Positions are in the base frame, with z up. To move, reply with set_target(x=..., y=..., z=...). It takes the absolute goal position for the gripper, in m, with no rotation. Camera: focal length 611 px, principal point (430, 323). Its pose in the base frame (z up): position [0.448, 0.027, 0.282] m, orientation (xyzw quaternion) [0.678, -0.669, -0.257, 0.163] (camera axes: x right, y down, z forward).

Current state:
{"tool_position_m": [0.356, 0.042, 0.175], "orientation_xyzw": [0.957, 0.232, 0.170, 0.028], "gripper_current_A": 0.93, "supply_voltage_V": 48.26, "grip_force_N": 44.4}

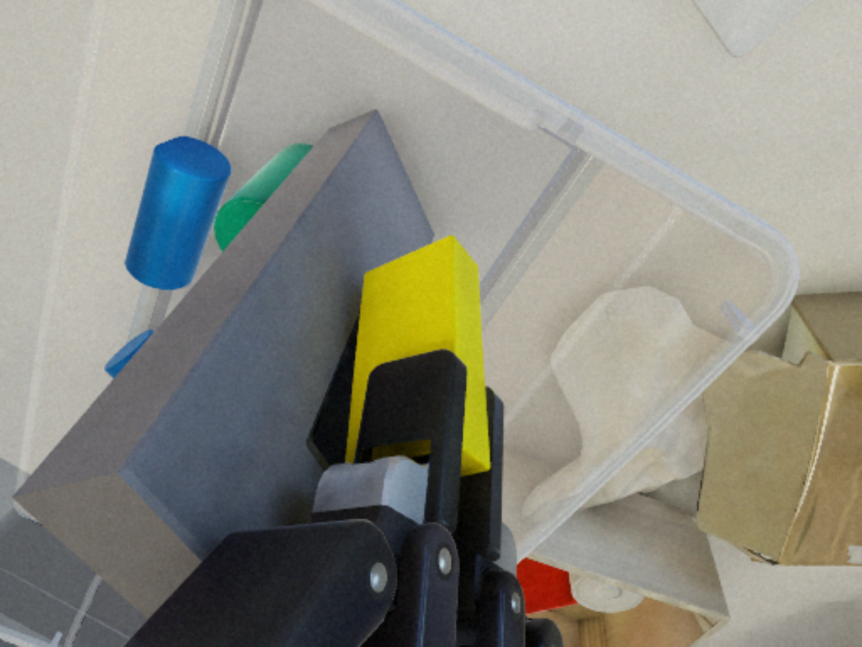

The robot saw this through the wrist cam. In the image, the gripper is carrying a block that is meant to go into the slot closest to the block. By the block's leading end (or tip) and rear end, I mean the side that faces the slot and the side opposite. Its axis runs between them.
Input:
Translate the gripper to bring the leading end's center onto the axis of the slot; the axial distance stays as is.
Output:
set_target(x=0.352, y=0.041, z=0.169)
